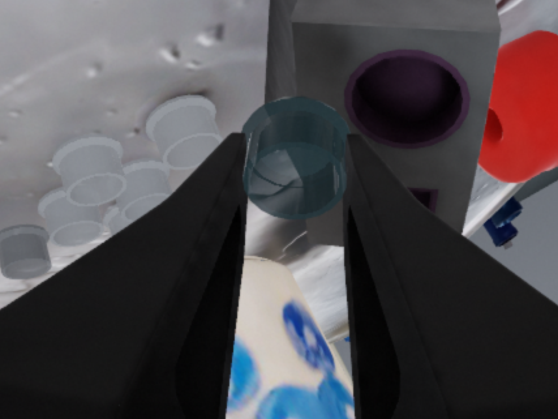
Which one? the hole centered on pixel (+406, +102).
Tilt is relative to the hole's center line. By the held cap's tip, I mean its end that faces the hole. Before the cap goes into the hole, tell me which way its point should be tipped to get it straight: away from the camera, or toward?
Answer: Toward
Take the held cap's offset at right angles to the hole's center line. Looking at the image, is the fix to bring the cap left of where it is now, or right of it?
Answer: The fix is to bring it right.
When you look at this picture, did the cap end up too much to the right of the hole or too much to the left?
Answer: left
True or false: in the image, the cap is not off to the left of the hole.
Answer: False
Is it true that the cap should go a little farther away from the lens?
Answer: No
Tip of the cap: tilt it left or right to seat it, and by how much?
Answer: Right by 10°
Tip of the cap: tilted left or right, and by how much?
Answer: Left by 10°
